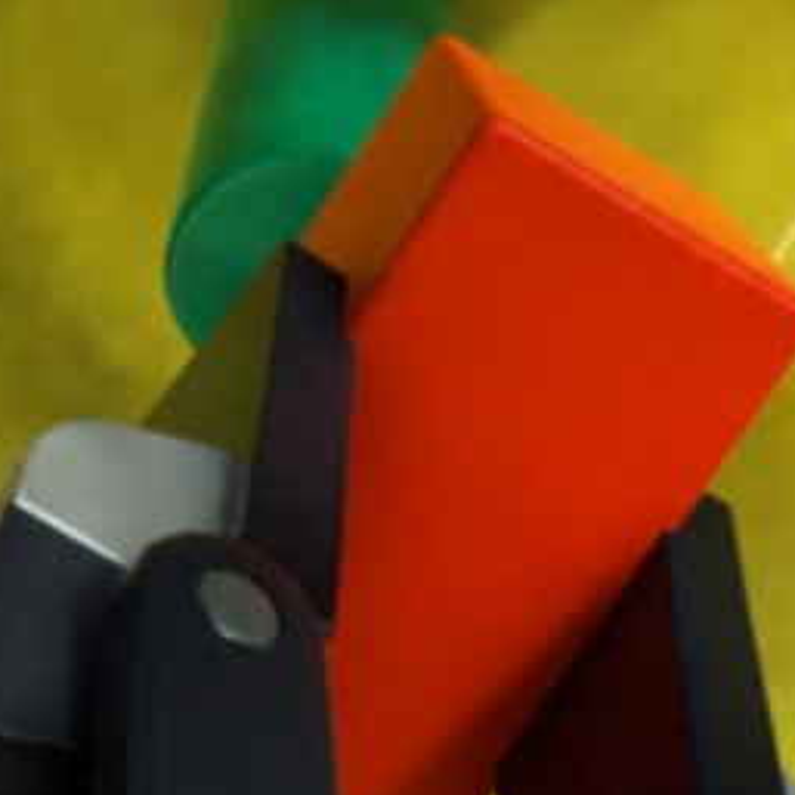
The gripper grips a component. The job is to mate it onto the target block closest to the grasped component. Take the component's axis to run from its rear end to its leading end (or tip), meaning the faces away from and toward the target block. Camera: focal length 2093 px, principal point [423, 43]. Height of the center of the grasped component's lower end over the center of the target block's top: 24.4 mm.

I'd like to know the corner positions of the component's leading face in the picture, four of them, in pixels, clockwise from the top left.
[436, 24], [722, 202], [336, 768], [47, 618]

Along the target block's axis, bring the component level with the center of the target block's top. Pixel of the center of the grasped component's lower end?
[391, 259]

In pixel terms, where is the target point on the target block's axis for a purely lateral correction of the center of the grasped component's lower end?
[295, 435]

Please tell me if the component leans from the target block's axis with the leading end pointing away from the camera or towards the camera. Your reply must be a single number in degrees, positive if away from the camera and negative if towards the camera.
13

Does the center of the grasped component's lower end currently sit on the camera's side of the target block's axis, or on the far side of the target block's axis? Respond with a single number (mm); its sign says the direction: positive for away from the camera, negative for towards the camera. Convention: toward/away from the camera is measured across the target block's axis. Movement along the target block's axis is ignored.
-3.2

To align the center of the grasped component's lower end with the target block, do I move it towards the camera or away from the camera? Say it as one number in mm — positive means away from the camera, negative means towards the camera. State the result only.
3.2

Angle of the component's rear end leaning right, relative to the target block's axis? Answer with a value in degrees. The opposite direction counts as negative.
7
